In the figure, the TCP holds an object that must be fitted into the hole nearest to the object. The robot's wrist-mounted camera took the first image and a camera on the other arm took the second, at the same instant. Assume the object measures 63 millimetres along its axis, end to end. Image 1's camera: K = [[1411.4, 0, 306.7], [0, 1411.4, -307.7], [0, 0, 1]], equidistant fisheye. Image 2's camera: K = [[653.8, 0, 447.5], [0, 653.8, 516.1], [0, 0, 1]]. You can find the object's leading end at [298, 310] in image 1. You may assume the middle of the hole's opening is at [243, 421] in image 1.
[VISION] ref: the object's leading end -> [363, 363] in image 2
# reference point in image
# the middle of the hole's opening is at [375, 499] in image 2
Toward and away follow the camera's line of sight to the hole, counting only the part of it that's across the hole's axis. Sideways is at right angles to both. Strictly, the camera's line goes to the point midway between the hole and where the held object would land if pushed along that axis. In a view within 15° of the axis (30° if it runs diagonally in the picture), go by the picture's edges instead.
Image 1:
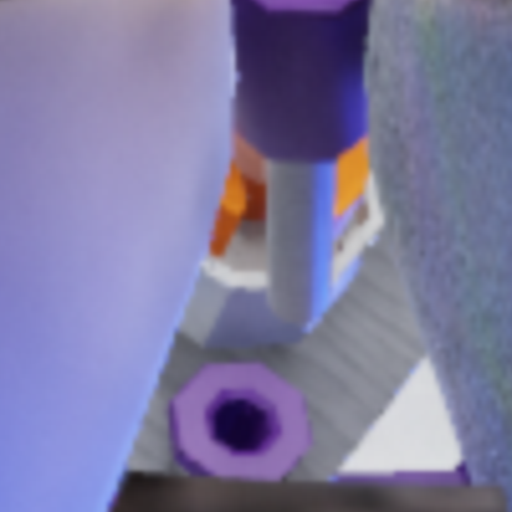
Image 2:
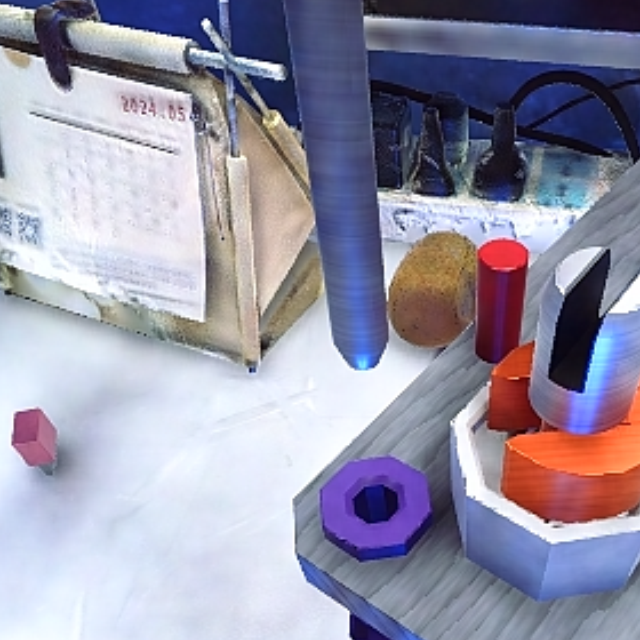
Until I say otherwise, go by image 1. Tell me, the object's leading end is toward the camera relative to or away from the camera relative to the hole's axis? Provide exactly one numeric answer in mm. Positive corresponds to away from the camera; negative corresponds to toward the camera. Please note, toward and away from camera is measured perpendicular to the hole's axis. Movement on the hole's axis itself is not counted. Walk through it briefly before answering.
Image 1: lower end at [298, 310], hole at [243, 421]
Image 2: lower end at [363, 363], hole at [375, 499]
Let g be the gap along the axis, d the offset away from image 1's camera, and s the offset to the right in image 1
s ≈ -0.9 mm
In image 1 it looks 14.5 mm out along the axis: 0.44 g + 0.9 d = 14.5
In image 2 it looks 17.2 mm out along the axis: 0.58 g - 0.51 d - 0.64 s = 17.2
Solving: g = 30.0 mm, d = 1.5 mm
So: +1.5
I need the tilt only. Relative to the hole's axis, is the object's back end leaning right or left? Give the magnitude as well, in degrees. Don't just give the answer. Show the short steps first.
Lower end at [298, 310]
50 mm back along its center line: [303, 47]
If it were straight, that would be at [440, 53]
The difference has a component of 122.2 px left
At about 11.3 px/mm, that's 122.2 / 11.3 = 10.8 mm
Its back end leans asin(10.8 / 50) = 12° that way, so its lower end points right
So: left, 12 deg
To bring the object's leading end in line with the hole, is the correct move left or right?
right
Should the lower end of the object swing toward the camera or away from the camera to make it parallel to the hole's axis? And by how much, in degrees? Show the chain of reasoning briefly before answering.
Lower end at [298, 310]
50 mm back along its center line: [303, 47]
If it were straight, that would be at [440, 53]
The difference has a component of 47.6 px toward the camera
At about 8.39 px/mm, that's 47.6 / 8.39 = 5.7 mm
Its back end leans asin(5.7 / 50) = 7° that way, so its lower end points away from the camera
So: toward, 7 deg
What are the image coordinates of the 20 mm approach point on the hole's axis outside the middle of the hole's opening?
[280, 359]
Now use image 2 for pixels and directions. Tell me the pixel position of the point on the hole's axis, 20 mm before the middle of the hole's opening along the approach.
[360, 418]
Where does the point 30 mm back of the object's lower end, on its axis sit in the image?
[332, 83]
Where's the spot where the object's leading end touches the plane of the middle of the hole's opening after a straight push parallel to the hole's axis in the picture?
[385, 498]
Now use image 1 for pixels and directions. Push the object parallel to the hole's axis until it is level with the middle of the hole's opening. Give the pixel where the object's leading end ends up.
[241, 410]
